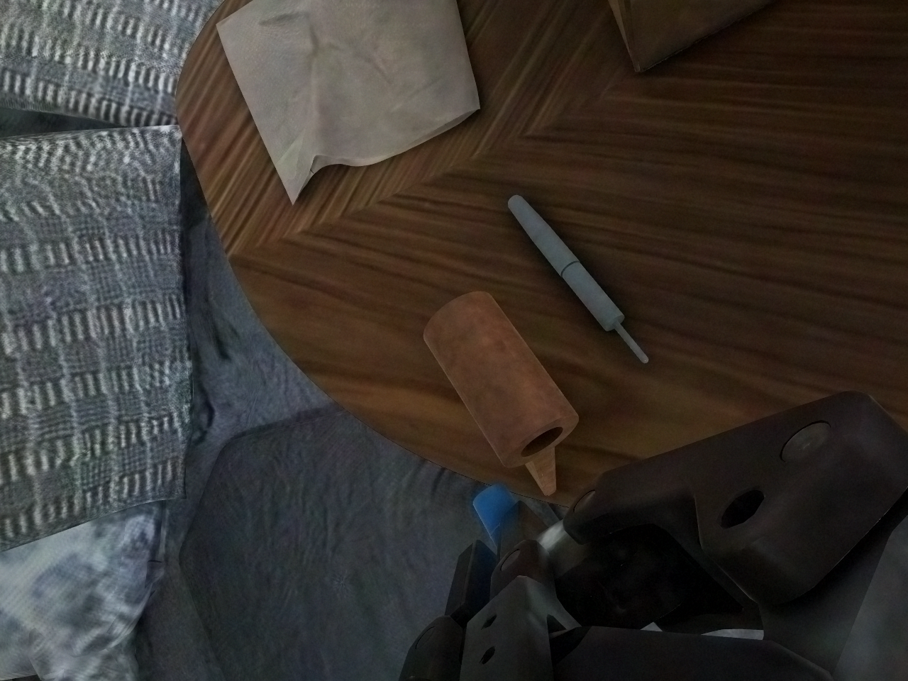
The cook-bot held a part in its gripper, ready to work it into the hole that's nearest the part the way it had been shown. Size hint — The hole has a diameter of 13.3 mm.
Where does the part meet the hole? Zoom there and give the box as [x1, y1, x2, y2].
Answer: [370, 370, 600, 600]
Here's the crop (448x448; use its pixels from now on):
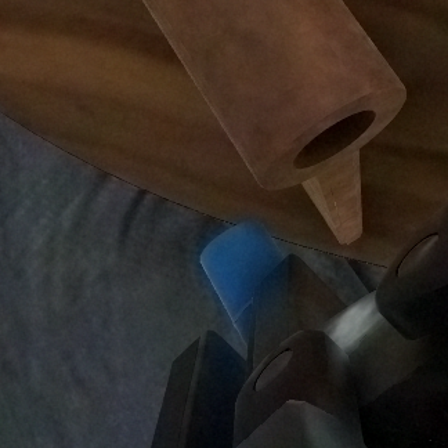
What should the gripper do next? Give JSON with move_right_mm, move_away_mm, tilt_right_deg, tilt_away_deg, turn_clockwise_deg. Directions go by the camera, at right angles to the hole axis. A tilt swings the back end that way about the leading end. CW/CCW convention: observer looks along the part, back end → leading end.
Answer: {"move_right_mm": 19.6, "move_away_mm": -8.2, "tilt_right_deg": 0, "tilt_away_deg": 6, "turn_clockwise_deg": 0}
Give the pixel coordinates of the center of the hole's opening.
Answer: [334, 139]
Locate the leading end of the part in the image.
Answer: [231, 242]
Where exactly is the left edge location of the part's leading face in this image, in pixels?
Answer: [200, 262]
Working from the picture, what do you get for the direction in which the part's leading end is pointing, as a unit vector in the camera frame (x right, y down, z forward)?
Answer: [-0.47, -0.69, 0.55]
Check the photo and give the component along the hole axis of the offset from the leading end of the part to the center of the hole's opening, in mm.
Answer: 2.0 mm
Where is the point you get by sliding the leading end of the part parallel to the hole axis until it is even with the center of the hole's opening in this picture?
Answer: [223, 230]
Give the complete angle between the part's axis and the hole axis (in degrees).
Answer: 6 degrees
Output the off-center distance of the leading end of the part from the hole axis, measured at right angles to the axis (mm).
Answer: 21.3 mm
